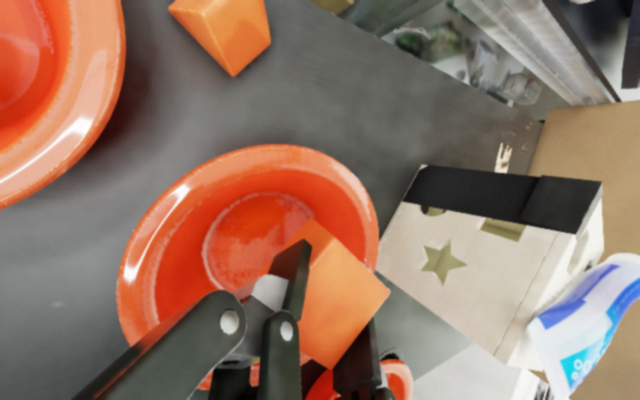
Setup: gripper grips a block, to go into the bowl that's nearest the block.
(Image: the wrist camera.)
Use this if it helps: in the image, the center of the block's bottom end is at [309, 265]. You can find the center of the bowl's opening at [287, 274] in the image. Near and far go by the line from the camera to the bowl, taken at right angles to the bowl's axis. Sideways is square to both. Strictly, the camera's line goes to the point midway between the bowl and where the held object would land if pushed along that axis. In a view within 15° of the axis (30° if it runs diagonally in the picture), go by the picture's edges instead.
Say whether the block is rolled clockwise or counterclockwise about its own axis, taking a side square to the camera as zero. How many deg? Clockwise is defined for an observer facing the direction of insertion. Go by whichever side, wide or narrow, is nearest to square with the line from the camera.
Counterclockwise, 10°
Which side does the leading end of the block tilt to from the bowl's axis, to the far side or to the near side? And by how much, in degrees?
Far side, 10°
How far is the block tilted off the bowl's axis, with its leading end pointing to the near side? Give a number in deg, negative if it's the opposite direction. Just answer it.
-10
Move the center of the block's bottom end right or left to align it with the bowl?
Left
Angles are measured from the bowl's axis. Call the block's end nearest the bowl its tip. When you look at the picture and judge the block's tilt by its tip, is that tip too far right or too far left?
The tip is too far right.
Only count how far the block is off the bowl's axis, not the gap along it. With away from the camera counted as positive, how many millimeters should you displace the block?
4.3 mm
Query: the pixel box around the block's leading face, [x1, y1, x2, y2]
[257, 216, 353, 312]
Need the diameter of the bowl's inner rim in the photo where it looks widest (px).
235 px
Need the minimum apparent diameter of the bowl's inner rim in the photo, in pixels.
180 px
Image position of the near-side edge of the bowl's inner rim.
[216, 189]
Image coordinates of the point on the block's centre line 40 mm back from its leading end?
[335, 299]
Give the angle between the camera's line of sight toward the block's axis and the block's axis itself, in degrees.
30°
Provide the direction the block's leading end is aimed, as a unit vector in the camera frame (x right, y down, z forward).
[-0.36, -0.12, 0.93]
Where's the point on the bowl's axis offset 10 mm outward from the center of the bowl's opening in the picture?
[292, 282]
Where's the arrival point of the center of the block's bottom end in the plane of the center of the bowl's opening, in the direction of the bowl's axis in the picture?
[301, 256]
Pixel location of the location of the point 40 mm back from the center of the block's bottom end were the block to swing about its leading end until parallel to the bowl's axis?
[344, 304]
